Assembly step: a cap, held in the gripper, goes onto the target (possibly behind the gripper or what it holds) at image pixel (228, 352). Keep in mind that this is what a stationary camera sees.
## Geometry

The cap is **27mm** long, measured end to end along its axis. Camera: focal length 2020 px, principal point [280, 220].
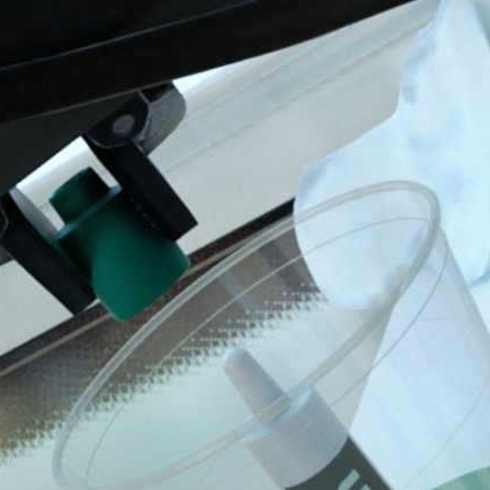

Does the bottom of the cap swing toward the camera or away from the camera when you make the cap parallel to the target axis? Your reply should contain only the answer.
away
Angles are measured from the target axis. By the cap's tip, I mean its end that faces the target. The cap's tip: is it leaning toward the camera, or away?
toward
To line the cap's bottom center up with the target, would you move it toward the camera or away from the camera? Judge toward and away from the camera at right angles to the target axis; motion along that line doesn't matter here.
toward
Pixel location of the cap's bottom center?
[155, 293]
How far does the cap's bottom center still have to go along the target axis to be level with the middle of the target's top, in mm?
17.2 mm
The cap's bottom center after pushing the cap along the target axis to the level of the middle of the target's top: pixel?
[208, 360]
